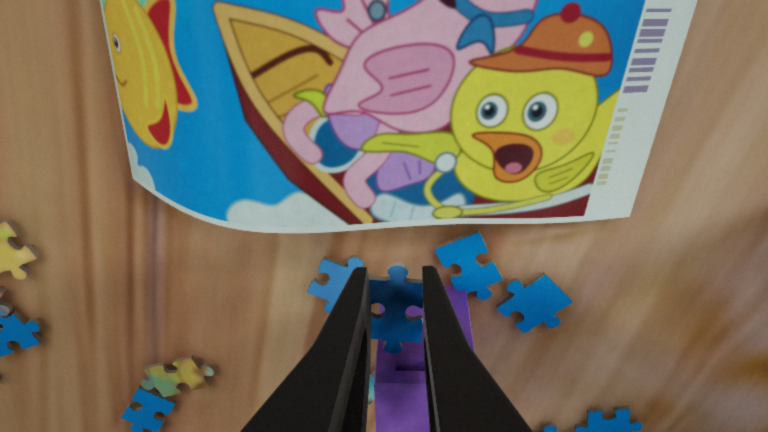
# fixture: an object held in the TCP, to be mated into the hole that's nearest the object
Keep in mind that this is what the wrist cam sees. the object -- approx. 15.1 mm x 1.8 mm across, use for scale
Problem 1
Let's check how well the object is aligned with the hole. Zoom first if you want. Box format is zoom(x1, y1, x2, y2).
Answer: zoom(270, 200, 480, 410)
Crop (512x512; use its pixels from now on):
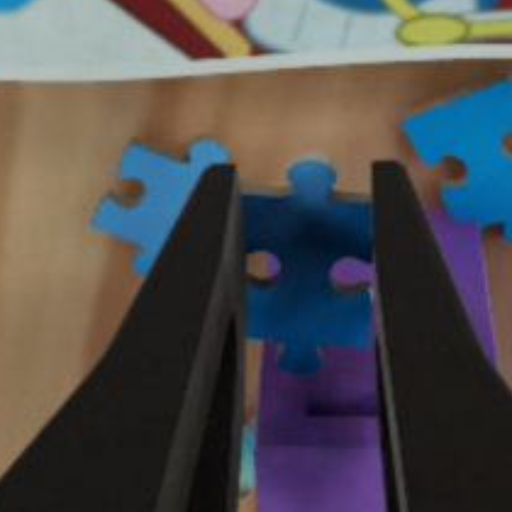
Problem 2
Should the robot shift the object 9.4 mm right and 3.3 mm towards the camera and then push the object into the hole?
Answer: No. Tilt the object's tail end 4° left, pivoting on its leading end. Then make that move, and push it straight in.
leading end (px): (298, 369)
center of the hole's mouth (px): (381, 404)
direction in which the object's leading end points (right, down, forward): [-0.04, 0.86, 0.51]
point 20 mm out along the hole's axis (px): (384, 265)
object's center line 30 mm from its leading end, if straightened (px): (294, 153)
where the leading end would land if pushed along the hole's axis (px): (298, 382)
